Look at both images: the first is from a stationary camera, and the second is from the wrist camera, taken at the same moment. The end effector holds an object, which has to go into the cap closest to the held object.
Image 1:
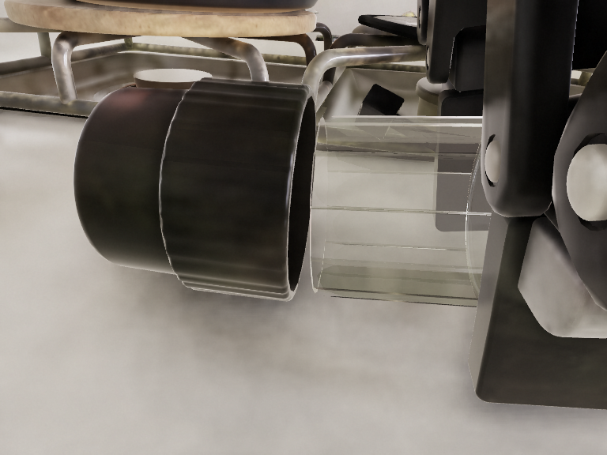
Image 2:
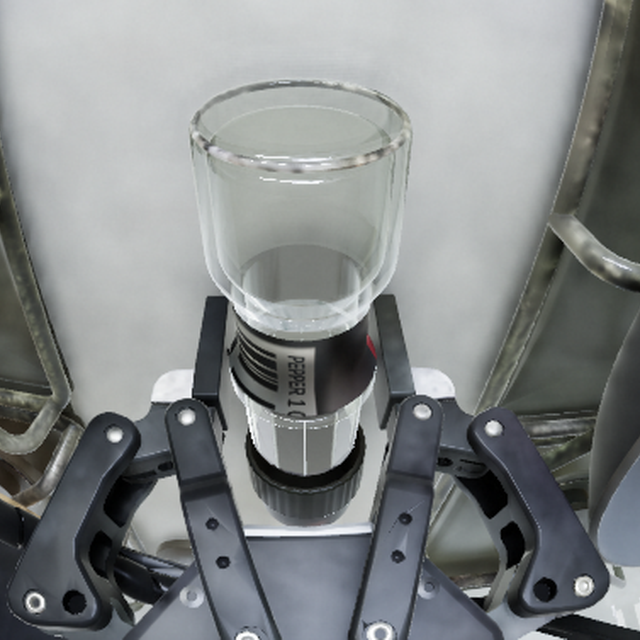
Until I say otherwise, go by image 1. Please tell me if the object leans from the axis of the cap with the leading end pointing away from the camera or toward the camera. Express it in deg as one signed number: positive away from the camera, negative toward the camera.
+2
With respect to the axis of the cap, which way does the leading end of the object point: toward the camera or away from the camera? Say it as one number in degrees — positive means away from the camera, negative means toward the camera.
+2
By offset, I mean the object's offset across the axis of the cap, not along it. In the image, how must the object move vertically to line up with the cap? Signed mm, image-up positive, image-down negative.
+1.8 mm
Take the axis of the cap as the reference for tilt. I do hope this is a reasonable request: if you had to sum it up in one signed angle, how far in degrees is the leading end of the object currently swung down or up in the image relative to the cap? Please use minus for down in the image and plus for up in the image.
-3°
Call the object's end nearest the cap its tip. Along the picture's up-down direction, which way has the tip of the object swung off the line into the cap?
Downward
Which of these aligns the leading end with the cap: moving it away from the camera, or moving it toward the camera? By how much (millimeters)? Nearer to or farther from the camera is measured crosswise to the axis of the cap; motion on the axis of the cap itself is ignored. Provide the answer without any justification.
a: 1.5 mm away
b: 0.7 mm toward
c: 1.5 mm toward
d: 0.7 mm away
c
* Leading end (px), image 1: (319, 206)
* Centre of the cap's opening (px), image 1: (303, 195)
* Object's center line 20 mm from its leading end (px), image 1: (418, 210)
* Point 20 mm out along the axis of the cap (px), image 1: (401, 205)
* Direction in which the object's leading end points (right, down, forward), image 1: [-0.99, -0.05, 0.13]
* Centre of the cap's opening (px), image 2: (305, 441)
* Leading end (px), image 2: (304, 430)
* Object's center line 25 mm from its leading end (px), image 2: (303, 389)
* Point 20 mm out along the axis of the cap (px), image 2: (305, 407)
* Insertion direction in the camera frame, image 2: [-0.01, 0.85, 0.53]
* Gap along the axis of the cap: 3.5 mm
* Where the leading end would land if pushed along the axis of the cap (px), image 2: (304, 436)
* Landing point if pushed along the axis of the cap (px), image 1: (303, 204)
